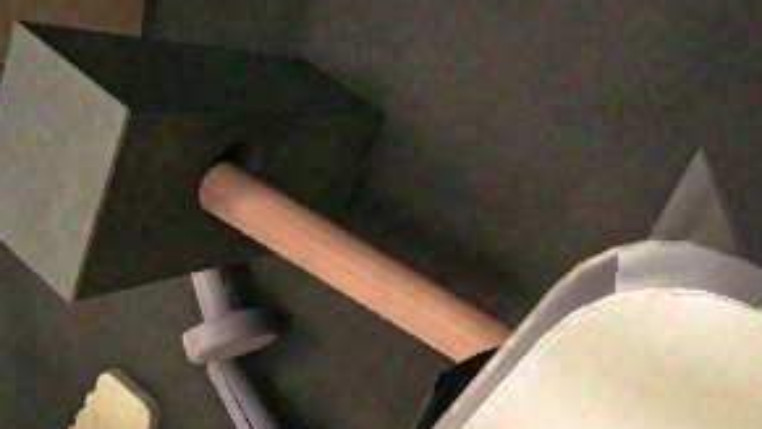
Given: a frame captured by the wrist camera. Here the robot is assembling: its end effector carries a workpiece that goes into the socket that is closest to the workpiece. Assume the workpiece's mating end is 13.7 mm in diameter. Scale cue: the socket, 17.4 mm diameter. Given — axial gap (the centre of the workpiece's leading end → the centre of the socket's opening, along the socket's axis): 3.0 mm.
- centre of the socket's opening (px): (233, 169)
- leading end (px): (215, 183)
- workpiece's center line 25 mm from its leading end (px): (296, 231)
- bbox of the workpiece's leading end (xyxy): [195, 158, 233, 207]
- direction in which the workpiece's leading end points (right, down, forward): [-0.85, -0.49, 0.18]
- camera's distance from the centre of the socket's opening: 19.5 cm
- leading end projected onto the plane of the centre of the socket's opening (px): (207, 176)
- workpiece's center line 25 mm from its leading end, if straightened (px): (286, 239)
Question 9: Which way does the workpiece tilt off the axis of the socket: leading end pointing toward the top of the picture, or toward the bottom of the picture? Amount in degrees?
7° down
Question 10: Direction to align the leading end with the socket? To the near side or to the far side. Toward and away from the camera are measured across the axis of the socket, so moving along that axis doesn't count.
far side
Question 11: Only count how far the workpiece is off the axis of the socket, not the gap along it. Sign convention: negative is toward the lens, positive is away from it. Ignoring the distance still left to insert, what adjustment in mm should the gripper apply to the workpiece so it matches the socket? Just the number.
6.7
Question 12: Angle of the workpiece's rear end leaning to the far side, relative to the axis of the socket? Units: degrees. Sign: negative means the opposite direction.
4
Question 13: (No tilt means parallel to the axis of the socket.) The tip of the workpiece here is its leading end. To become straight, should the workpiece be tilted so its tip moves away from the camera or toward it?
It should be tilted so its tip moves away from the camera.
